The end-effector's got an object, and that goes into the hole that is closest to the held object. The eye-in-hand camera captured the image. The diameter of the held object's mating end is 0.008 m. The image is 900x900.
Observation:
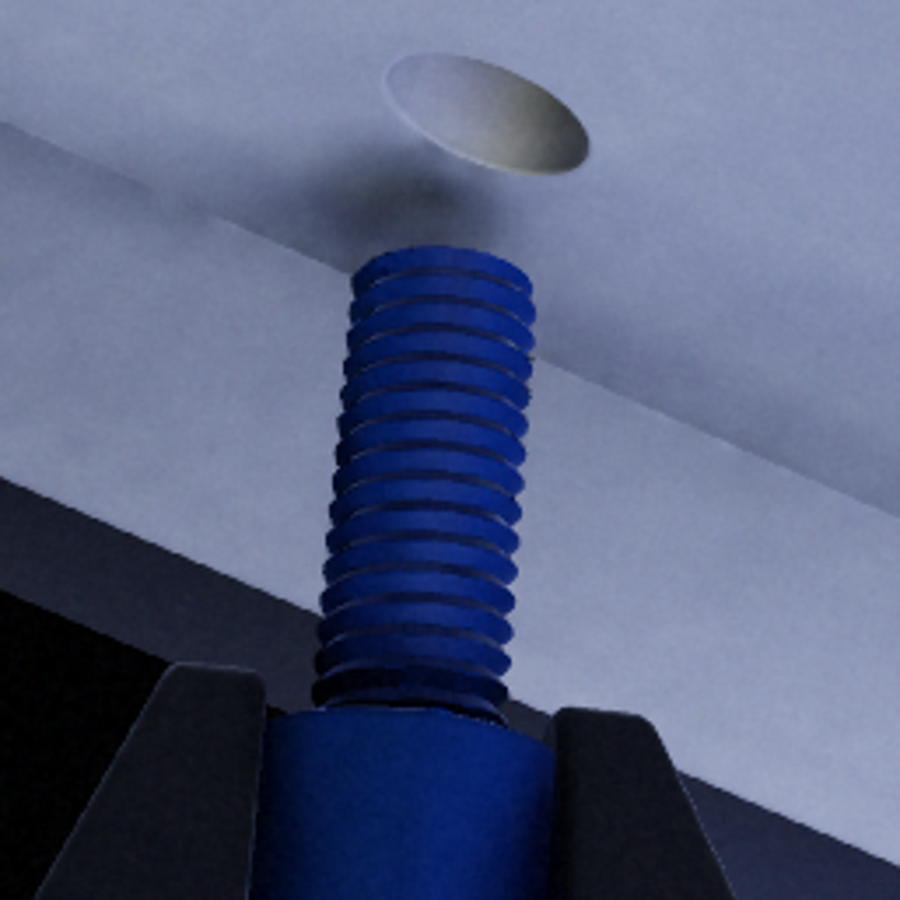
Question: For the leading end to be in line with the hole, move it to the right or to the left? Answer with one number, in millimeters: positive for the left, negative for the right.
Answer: 1.1
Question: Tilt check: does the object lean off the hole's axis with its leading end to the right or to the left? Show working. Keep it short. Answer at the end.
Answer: Leading end at [445, 286]
20 mm back along its center line: [406, 737]
If it were straight, that would be at [274, 709]
The difference has a component of 132.6 px to the right
At about 24.8 px/mm, that's 132.6 / 24.8 = 5.3 mm
Its rear end leans asin(5.3 / 20) = 15° that way, so its leading end points to the left
Answer: Left
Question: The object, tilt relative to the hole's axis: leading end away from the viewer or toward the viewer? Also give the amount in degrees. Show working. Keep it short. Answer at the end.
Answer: If it were straight, the object would be seen about 67° from end-on
It's seen about 65° from end-on
Its rear end leans 67 - 65 = 2° toward the viewer, so its leading end points away from the viewer
Answer: 2° away
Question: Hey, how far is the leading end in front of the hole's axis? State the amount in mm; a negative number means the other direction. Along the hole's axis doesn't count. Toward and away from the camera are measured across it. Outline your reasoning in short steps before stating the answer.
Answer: Leading end at [445, 286], hole at [485, 118]
Gap along the axis ≈ 6.0 mm
Pushed straight in, it lands at [492, 169]
Its miss has a component of 45.1 px away from the viewer
Scale that way ≈ 10.2 px/mm
Offset = 45.1 / 10.2 = 4.4 mm
Answer: -4.4
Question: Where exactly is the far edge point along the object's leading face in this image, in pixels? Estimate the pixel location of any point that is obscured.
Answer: [430, 323]
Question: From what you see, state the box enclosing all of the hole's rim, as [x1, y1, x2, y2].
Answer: [387, 56, 586, 176]
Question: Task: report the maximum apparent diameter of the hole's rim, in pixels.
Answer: 210
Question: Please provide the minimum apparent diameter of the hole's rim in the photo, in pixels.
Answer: 96
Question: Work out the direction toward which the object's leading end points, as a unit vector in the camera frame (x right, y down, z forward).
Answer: [0.09, -0.91, 0.39]
